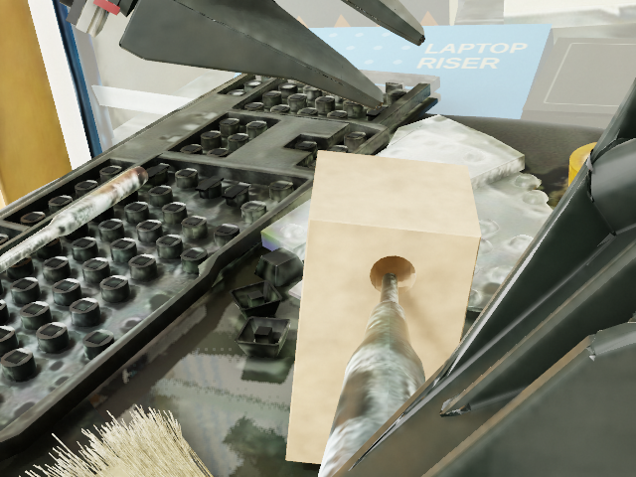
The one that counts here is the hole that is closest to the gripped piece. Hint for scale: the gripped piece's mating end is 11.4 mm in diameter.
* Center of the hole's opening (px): (392, 275)
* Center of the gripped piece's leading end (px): (389, 279)
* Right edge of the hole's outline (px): (416, 275)
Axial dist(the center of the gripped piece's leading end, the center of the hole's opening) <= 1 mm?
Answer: Yes
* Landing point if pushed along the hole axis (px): (389, 278)
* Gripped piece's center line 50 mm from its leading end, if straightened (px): (392, 390)
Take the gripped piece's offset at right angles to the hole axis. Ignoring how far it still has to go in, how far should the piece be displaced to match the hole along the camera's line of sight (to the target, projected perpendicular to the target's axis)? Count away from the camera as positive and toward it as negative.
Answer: -0.8 mm
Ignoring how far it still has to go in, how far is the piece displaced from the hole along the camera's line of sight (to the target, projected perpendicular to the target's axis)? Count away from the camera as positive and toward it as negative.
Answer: +0.8 mm
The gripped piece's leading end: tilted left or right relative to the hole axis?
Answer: Right
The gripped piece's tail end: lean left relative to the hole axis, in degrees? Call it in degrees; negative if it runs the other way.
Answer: 1.6
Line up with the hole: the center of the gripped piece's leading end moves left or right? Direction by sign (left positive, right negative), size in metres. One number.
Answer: -0.0008
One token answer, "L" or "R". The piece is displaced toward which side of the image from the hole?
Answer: L
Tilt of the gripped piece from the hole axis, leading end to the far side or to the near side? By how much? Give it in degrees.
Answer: Far side, 6.6°
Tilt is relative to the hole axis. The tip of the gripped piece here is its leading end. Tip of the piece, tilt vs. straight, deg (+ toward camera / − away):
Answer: -6.6°
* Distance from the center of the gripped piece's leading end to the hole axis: 0.0012 m
